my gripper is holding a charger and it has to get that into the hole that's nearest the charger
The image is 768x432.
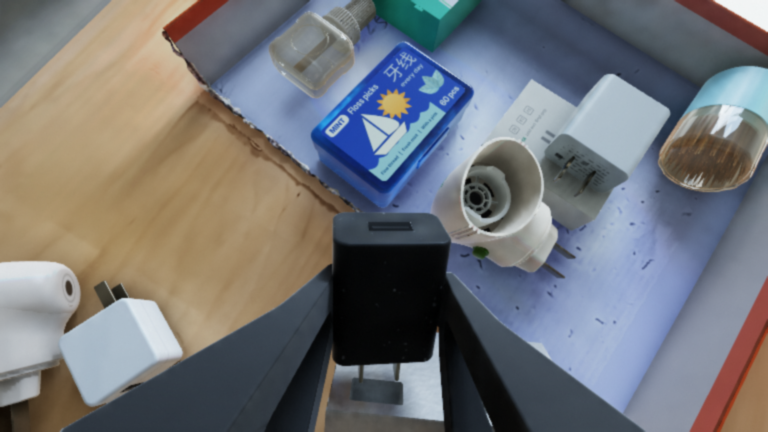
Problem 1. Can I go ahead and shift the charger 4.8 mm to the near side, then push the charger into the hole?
Not yet. Swing the charger's tail end 7 deg to the far side, pivoting on its leading end. Turn it 9 deg clockwise, as seen from its tail end. Then make that move, and slide it straight in.

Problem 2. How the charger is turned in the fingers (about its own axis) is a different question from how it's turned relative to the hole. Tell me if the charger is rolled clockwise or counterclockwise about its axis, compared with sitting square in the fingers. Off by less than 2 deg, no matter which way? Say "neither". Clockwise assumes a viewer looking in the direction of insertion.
Counterclockwise

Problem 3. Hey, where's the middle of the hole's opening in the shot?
[376, 390]

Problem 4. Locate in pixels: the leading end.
[378, 375]

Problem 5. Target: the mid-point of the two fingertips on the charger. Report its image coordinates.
[390, 283]

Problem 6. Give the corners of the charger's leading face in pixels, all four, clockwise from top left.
[357, 369], [396, 367], [398, 381], [358, 384]

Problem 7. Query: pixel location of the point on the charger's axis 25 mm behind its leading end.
[382, 320]

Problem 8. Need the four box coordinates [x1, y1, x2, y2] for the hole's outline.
[349, 377, 403, 405]

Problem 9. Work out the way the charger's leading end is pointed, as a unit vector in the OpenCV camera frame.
[-0.07, 0.90, 0.42]

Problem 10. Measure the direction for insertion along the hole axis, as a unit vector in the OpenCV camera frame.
[-0.10, 0.95, 0.31]

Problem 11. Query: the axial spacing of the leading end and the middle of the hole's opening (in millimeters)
2.2

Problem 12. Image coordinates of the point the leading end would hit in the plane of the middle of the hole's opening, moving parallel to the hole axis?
[377, 380]

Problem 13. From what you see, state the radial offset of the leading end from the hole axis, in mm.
4.8
